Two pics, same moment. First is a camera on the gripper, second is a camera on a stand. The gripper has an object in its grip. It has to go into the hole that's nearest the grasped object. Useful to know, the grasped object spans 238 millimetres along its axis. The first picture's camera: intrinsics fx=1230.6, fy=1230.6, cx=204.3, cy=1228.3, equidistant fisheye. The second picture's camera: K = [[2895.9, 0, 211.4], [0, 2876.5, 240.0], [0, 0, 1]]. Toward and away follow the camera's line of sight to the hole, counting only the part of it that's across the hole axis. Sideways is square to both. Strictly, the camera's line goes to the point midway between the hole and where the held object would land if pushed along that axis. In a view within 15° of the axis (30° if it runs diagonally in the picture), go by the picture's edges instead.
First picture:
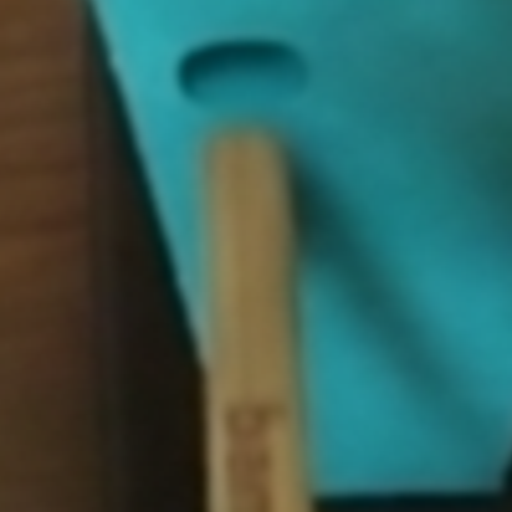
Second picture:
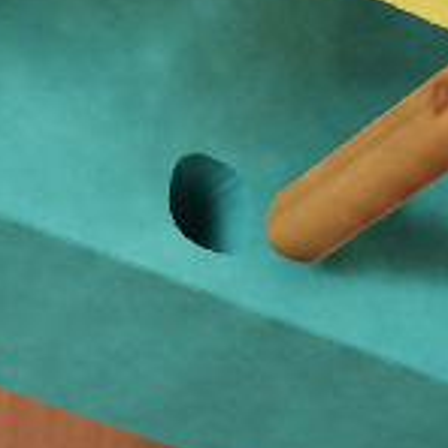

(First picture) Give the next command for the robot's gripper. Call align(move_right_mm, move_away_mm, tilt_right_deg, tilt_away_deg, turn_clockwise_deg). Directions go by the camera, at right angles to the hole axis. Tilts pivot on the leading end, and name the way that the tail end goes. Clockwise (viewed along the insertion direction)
align(0.3, -8.5, 1, 3, 0)
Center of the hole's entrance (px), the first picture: x=242, y=74
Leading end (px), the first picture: x=243, y=142
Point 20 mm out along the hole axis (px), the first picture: x=257, y=267
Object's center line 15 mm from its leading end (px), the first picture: x=250, y=275
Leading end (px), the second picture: x=291, y=232
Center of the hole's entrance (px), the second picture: x=211, y=203
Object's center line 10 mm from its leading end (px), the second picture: x=346, y=192
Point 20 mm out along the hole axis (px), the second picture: x=333, y=120
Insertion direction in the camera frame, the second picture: [-0.56, 0.37, 0.74]
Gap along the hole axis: 1.4 mm
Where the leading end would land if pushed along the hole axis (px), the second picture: x=283, y=237
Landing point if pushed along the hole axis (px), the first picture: x=242, y=130
